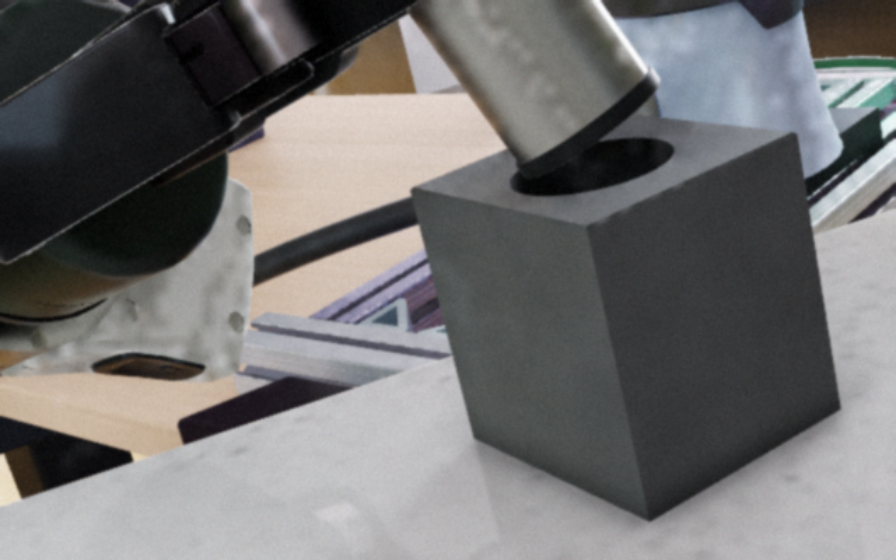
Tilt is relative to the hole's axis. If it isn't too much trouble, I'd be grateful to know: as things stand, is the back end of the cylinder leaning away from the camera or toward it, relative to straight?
Away
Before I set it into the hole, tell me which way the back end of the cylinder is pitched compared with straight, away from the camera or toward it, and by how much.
Away from the camera by 6°
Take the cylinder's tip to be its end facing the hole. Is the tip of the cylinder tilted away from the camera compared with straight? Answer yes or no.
no
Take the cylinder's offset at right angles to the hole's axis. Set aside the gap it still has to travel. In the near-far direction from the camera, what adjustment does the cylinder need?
Move it farther from the camera.
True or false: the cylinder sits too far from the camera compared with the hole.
False
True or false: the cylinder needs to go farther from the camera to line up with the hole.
True
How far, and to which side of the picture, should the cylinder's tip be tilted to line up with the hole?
24° to the left
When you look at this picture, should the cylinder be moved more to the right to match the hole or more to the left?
left
